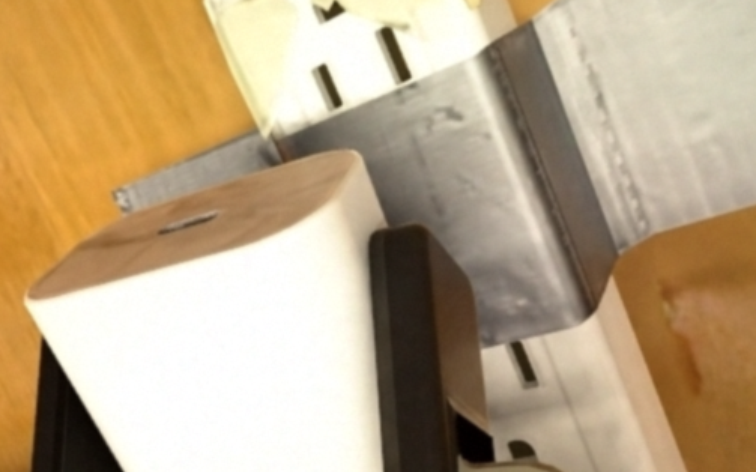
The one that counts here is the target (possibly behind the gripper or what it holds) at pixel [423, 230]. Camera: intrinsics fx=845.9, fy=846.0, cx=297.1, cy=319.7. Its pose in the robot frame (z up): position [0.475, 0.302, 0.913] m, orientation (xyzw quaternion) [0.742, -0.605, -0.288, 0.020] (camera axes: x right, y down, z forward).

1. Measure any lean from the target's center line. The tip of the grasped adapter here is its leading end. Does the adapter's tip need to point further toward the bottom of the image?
Yes
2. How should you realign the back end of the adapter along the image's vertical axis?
Tilt it up
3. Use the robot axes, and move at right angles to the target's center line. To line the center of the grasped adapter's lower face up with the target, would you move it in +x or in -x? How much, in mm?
+x, 4.6 mm
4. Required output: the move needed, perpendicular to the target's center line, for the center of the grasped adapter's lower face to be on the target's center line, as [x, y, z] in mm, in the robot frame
[4.6, -9.8, 0.0]
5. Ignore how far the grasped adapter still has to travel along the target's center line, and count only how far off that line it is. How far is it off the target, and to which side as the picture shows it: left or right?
10.3 mm to the left
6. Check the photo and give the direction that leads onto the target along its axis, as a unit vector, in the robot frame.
[0.00, 0.00, -1.00]
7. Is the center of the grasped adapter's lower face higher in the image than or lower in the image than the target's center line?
Lower
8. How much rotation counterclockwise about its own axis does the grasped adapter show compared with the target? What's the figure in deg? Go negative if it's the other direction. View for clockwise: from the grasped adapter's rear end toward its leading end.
-6.2
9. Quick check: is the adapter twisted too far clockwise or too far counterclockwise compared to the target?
clockwise
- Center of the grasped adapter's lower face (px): (287, 312)
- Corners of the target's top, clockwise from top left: (272, 141), (479, 47), (585, 325), (378, 378)
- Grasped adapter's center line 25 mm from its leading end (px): (227, 416)
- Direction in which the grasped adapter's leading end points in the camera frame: [0.28, -0.51, 0.82]
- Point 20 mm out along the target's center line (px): (386, 269)
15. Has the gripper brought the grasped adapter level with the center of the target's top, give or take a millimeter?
No
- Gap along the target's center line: 33.5 mm
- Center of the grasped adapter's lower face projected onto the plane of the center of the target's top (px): (365, 241)
